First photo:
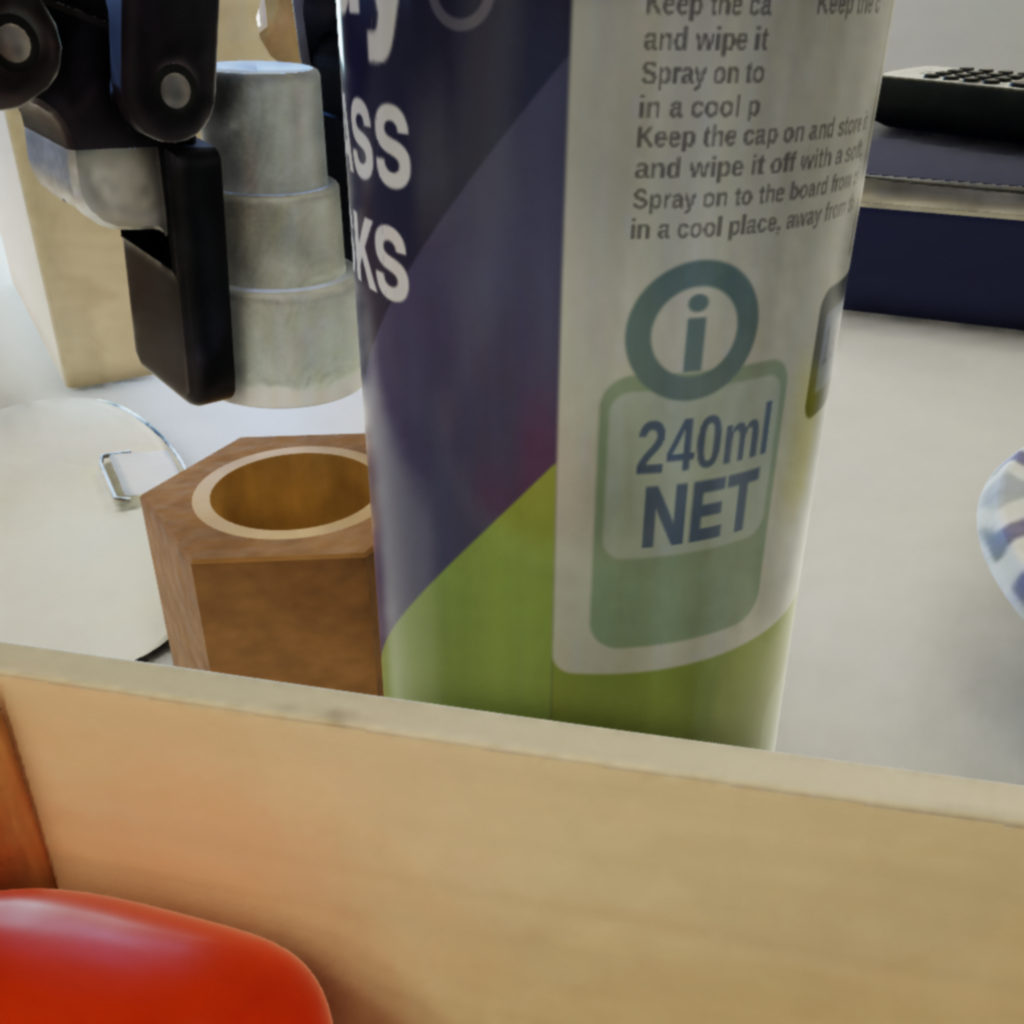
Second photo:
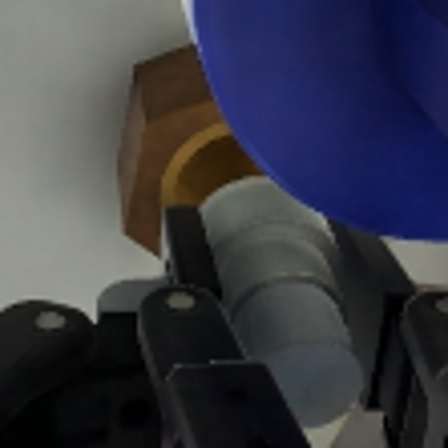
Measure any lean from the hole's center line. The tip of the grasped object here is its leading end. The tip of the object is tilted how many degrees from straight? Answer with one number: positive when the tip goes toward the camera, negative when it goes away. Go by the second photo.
-2.7°
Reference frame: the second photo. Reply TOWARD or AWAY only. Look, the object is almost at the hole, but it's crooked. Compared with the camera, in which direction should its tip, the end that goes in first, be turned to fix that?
TOWARD
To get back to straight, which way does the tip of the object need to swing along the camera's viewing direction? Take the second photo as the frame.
Toward the camera
